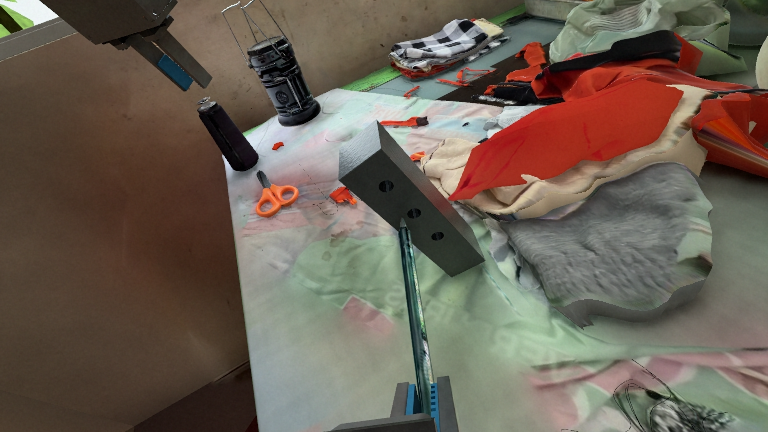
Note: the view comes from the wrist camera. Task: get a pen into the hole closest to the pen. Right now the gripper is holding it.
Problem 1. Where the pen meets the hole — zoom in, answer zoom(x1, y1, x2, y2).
zoom(360, 180, 460, 280)
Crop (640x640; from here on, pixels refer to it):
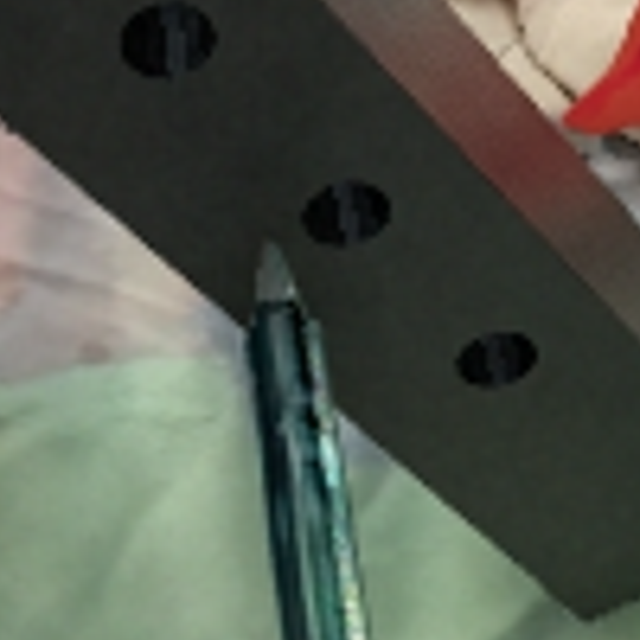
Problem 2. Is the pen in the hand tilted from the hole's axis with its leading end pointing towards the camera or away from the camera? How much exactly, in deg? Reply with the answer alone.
towards, 6.4°
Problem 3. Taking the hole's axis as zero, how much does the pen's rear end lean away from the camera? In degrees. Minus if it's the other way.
6.4
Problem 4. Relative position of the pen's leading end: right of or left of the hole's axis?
left
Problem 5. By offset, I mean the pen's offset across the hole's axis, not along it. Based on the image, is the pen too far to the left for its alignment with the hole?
Yes
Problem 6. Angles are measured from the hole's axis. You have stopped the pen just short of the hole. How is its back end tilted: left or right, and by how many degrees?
Left, 2.3°
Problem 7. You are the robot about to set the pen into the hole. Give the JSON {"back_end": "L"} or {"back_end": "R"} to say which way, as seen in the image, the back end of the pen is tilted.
{"back_end": "L"}
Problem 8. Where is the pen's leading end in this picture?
(268, 234)
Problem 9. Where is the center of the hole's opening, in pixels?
(346, 214)
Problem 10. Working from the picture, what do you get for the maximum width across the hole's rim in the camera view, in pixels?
89 px
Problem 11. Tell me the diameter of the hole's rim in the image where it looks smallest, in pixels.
63 px
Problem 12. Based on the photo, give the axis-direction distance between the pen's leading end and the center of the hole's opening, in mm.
0.1 mm
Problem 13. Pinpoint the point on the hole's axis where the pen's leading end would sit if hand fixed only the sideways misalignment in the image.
(346, 215)
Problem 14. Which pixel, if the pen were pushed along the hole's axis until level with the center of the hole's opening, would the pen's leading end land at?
(268, 233)
